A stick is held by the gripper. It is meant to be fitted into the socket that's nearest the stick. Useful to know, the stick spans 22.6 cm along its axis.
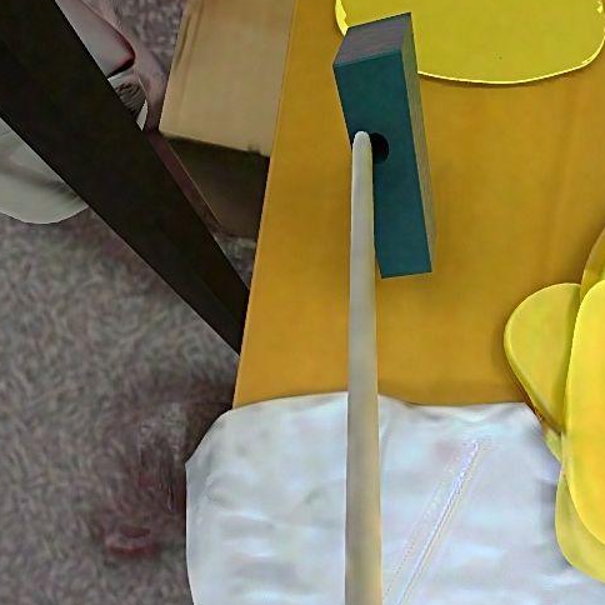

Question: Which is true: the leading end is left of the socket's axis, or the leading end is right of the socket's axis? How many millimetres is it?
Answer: Left, 4.3 mm
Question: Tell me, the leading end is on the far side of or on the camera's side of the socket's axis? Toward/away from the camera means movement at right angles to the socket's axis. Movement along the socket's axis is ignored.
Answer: Camera's side
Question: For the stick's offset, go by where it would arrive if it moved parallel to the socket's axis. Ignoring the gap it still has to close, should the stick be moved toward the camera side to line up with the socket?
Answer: No
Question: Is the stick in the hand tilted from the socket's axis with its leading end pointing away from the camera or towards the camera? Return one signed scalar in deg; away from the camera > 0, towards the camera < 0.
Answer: -11
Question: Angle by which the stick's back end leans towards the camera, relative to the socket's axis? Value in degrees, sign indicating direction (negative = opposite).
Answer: -11
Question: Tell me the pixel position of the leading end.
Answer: [362, 136]
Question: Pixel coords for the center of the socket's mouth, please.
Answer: [375, 149]
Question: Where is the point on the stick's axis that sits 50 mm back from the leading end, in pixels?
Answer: [362, 293]
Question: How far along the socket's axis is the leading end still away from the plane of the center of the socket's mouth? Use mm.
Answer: 6.4 mm
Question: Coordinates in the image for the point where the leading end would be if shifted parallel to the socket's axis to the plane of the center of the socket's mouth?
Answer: [365, 125]
